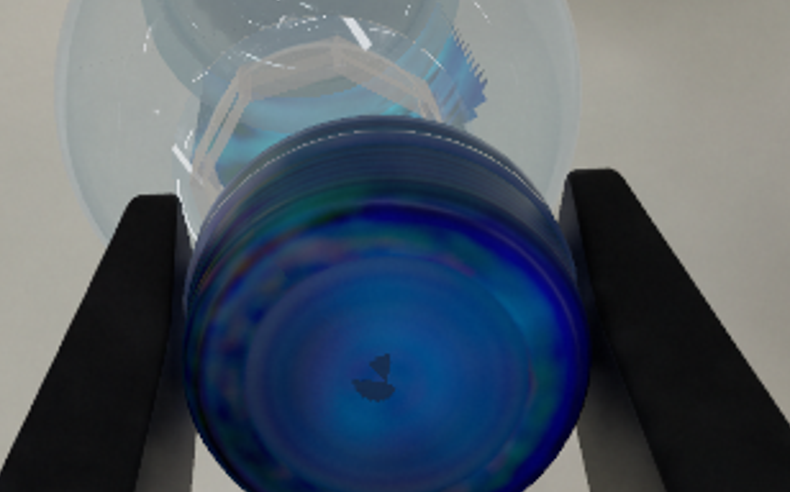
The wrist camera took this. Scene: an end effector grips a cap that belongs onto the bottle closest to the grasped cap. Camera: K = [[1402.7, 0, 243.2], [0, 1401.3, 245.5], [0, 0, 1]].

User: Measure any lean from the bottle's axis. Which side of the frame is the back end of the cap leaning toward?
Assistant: Left
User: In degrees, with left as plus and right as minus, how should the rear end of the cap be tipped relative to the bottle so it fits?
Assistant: -2°
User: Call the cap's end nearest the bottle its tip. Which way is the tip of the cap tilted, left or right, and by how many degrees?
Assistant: Right, 2 degrees
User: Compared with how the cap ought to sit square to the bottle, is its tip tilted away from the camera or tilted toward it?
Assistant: Toward it
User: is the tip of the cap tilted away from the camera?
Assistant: no
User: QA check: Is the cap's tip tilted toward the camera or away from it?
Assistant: The tip is tilted 6° toward the camera.
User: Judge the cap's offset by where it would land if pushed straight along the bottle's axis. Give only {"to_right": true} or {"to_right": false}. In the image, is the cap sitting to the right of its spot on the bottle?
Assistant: {"to_right": true}
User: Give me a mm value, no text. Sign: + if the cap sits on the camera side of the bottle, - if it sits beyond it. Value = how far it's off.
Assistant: -2
